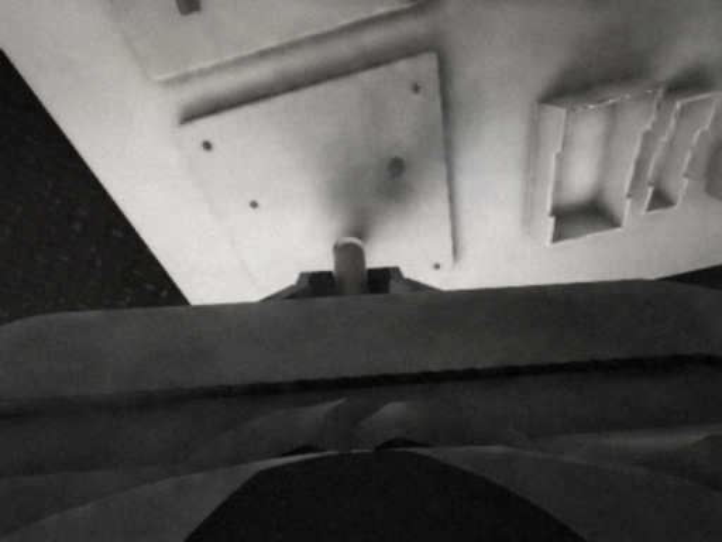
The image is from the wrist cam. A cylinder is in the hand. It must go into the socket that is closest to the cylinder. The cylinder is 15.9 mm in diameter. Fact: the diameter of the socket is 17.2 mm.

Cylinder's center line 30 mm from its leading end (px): (351, 293)
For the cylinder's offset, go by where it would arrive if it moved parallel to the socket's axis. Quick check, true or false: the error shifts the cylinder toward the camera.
True
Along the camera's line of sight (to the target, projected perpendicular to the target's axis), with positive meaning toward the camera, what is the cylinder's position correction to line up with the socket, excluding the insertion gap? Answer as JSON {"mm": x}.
{"mm": -1.6}
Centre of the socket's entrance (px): (348, 251)
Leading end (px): (349, 255)
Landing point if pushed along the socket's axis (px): (348, 248)
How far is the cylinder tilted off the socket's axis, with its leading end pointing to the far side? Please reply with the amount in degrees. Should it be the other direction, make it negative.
-2.4
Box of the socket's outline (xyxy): [333, 237, 364, 264]
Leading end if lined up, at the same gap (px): (349, 257)
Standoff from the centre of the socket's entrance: 6.7 mm
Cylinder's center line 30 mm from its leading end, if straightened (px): (352, 291)
